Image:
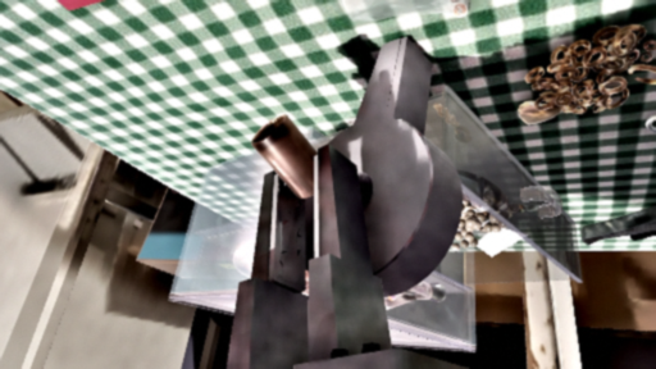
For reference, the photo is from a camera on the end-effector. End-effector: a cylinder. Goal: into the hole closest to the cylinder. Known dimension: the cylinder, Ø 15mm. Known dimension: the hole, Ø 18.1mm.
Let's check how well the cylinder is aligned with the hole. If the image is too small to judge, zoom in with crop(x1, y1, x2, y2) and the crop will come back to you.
crop(190, 60, 400, 270)
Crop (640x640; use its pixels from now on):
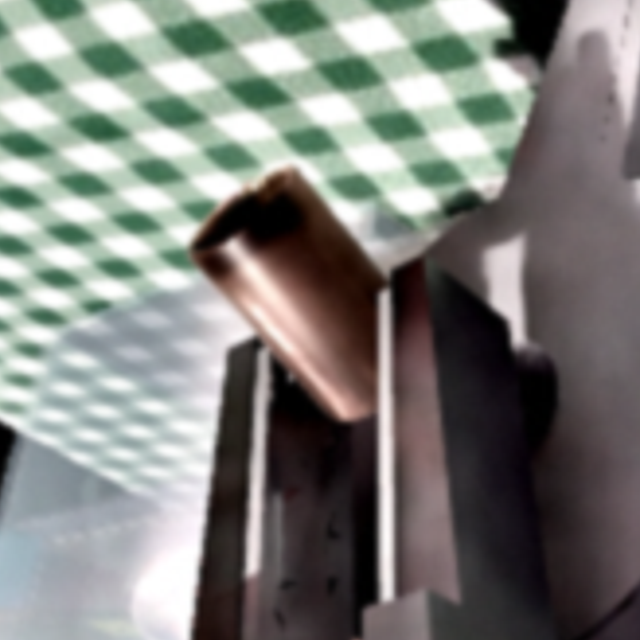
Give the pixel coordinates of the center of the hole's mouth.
[496, 411]
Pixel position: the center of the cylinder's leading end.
[383, 378]
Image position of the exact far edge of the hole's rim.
[451, 387]
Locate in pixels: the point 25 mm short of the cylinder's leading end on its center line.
[243, 213]
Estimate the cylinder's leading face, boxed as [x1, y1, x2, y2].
[331, 331, 437, 426]
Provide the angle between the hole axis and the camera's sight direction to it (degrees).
47 degrees
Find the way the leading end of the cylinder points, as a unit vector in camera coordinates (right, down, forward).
[0.58, 0.70, 0.42]
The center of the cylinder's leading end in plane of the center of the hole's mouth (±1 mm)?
no
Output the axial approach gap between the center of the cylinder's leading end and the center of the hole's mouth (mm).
12.0 mm
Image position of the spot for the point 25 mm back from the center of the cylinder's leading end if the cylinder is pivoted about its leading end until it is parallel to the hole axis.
[212, 284]
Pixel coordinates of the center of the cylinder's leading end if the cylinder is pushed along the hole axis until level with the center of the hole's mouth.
[453, 416]
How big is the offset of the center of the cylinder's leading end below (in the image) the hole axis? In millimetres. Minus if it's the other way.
+2.9
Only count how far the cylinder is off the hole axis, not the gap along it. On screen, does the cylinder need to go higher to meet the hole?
Yes
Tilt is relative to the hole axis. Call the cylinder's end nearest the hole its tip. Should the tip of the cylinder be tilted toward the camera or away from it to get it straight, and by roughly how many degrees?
Away from the camera, 13°
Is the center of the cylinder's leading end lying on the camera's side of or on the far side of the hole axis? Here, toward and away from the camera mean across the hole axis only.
far side
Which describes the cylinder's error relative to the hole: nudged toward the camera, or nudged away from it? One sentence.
It's nudged away from the camera.
